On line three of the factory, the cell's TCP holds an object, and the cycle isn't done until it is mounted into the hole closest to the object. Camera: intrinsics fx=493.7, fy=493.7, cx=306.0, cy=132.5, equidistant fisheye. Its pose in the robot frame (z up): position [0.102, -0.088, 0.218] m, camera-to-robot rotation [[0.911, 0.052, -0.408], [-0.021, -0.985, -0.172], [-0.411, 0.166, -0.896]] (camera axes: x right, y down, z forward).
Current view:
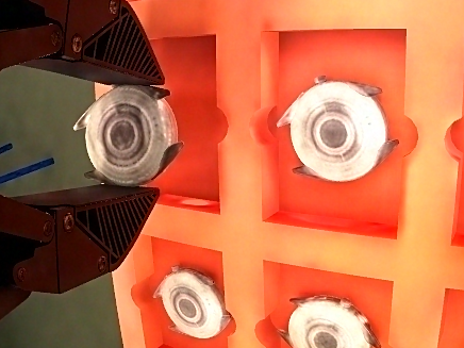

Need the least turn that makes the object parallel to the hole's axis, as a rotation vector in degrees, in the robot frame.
[12, -15, 0]
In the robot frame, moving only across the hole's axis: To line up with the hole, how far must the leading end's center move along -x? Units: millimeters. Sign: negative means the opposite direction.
6.0
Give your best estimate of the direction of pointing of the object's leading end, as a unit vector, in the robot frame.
[-0.25, -0.20, -0.95]
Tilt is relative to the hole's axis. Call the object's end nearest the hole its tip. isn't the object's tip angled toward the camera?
no
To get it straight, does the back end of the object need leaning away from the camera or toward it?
Away from the camera
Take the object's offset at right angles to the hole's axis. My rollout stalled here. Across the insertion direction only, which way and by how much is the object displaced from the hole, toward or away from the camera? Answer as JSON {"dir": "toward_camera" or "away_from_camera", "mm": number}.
{"dir": "toward_camera", "mm": 5.8}
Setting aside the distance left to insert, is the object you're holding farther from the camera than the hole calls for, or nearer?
Nearer
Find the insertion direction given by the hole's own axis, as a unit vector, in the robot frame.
[0.00, 0.00, -1.00]
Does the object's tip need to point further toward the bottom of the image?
No
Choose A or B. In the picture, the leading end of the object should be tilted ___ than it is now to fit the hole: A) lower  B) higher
B
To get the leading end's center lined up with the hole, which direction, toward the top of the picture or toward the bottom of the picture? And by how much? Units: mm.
1.7 mm up
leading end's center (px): [134, 135]
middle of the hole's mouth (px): [166, 124]
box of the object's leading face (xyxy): [94, 86, 179, 185]
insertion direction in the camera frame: [0.41, -0.17, 0.90]
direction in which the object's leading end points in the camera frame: [0.17, 0.03, 0.99]
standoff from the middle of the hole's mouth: 27.9 mm
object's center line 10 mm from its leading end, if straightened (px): [118, 140]
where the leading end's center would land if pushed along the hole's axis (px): [176, 125]
